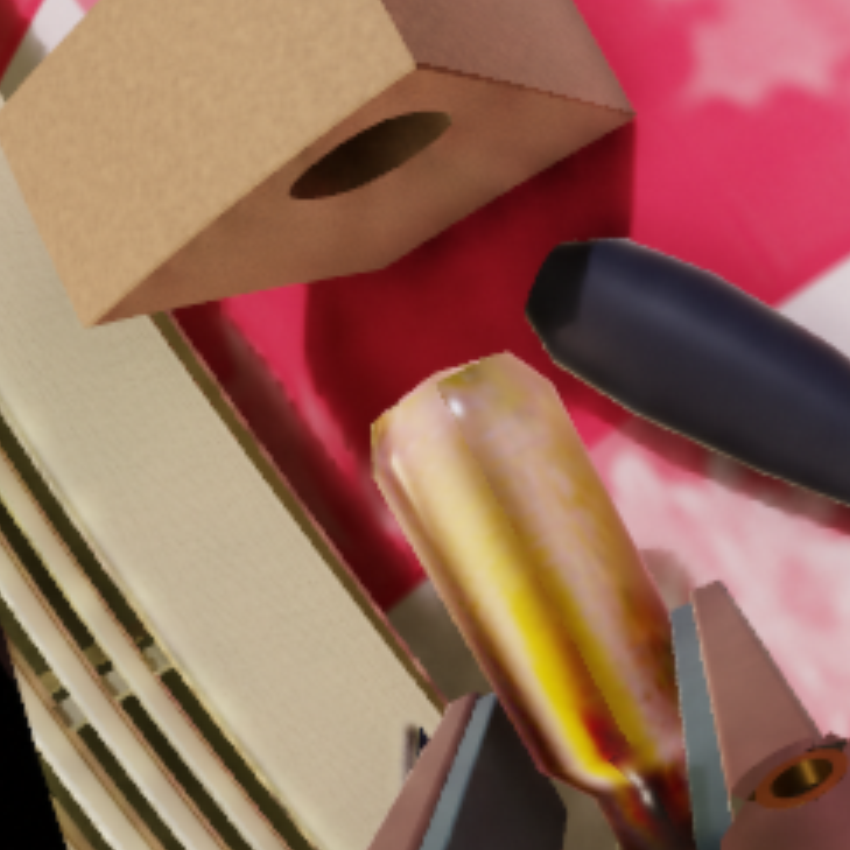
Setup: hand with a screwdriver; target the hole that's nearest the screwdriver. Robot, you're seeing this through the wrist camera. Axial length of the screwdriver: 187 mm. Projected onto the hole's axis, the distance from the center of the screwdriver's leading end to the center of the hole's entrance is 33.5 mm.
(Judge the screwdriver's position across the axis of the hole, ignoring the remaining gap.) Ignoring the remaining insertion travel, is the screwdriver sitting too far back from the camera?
No.
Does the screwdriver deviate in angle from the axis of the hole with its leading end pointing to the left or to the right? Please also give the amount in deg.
left, 1.1°
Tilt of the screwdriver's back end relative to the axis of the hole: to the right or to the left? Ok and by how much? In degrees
right, 1.1°
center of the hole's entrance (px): [371, 156]
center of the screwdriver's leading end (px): [432, 374]
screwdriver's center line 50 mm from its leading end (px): [623, 727]
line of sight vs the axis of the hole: 73.4°
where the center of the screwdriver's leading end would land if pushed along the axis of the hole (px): [312, 141]
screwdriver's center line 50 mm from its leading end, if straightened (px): [615, 729]
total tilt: 1.5°
